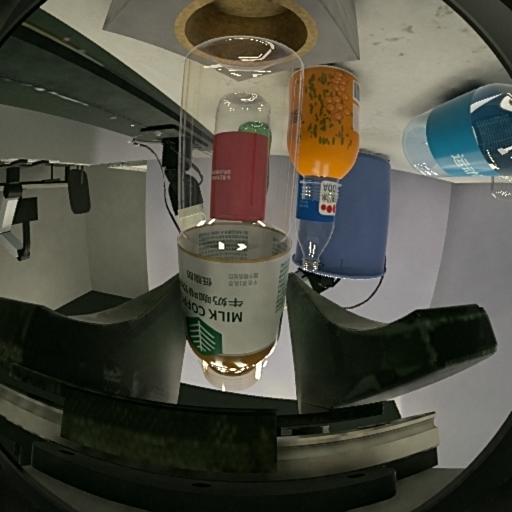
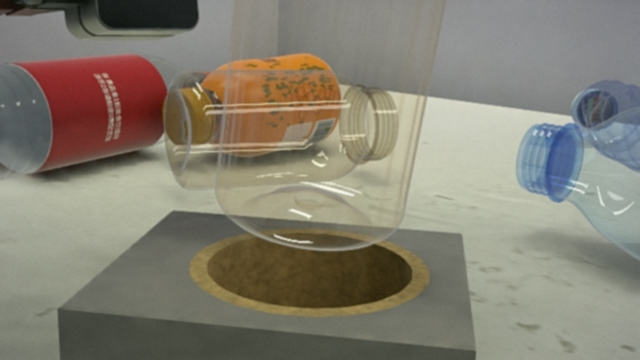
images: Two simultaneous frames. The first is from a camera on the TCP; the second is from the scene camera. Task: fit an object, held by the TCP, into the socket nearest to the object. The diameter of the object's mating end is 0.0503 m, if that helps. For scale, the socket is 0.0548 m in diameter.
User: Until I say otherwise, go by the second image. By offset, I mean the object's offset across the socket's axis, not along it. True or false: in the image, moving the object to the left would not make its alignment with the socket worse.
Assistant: False
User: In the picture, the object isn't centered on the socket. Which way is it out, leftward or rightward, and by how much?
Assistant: Leftward, 1.2 mm
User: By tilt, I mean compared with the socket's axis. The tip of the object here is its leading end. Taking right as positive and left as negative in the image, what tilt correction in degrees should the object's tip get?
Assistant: 6°
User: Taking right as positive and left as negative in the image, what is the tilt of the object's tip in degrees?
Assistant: -6°
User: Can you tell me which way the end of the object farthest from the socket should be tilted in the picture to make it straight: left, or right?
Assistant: Left
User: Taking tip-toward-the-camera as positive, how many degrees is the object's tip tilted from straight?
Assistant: -6 degrees
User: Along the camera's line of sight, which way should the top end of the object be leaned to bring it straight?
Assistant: Away from the camera
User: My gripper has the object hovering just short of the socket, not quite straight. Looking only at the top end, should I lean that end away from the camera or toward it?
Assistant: Away from the camera.
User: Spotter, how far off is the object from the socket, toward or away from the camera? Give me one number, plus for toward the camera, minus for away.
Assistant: -2.0 mm
